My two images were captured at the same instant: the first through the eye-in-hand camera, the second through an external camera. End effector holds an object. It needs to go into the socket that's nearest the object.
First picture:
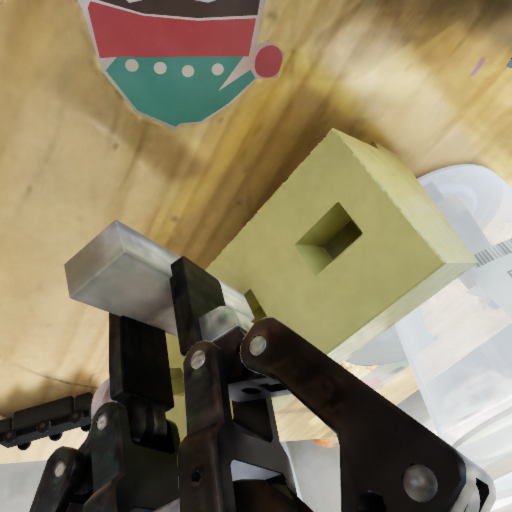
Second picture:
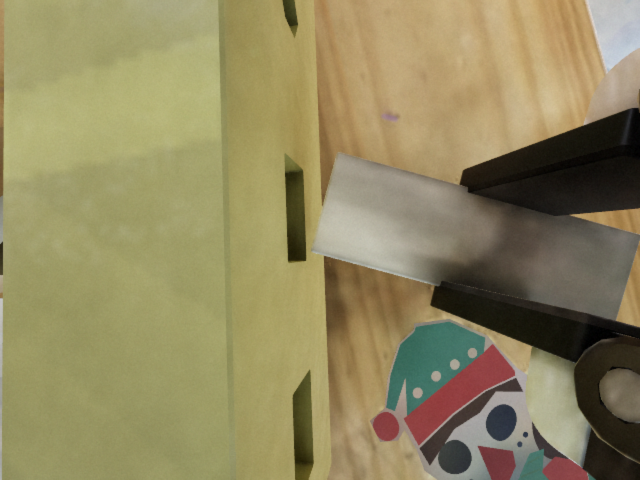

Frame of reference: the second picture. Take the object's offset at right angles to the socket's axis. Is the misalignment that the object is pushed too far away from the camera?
Yes
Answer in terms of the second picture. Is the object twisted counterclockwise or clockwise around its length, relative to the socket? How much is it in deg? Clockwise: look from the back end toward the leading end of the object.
2° counterclockwise
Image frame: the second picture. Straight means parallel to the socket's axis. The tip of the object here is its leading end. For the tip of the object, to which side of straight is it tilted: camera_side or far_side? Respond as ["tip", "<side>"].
["tip", "camera_side"]
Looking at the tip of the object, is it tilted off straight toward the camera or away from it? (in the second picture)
Toward
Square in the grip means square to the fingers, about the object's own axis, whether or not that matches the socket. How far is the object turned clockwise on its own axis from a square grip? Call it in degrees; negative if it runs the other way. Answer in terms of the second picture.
-4
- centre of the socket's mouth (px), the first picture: [241, 320]
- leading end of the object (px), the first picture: [227, 321]
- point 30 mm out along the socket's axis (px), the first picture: [192, 328]
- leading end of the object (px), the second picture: [323, 204]
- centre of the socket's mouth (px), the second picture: [296, 211]
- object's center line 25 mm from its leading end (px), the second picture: [415, 229]
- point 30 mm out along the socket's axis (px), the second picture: [417, 203]
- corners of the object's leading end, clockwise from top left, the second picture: [337, 150], [334, 164], [311, 248], [310, 252]
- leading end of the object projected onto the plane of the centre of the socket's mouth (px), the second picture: [297, 206]
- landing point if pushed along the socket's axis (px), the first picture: [237, 319]
